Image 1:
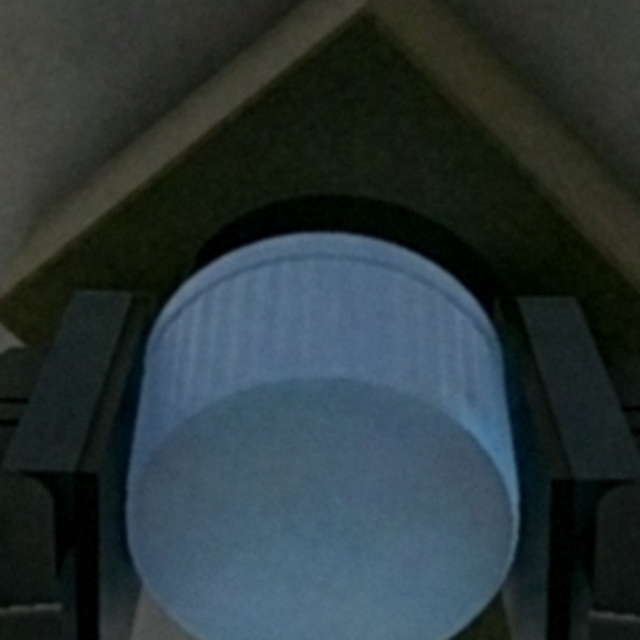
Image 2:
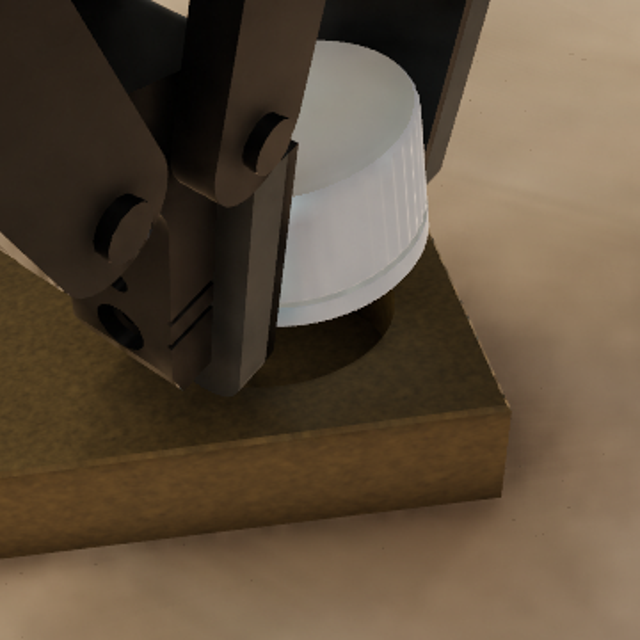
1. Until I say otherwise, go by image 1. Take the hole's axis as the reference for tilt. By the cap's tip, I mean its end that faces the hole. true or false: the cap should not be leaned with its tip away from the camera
true

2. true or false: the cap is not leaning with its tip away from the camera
false

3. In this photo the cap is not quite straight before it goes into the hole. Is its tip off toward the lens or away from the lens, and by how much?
Away from the lens, 2°

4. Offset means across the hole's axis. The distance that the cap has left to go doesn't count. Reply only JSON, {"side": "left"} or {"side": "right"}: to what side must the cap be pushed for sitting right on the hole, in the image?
{"side": "right"}

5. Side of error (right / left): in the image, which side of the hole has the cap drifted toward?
Left

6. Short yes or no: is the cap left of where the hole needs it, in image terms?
Yes

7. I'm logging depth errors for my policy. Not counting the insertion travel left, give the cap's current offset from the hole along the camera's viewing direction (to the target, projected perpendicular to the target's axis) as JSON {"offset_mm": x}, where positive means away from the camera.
{"offset_mm": -5.1}

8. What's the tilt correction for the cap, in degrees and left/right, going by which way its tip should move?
8° right

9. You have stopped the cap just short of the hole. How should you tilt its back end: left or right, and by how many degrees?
Left, 8°

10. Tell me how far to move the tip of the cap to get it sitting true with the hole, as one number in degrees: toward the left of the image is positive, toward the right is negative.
-8°
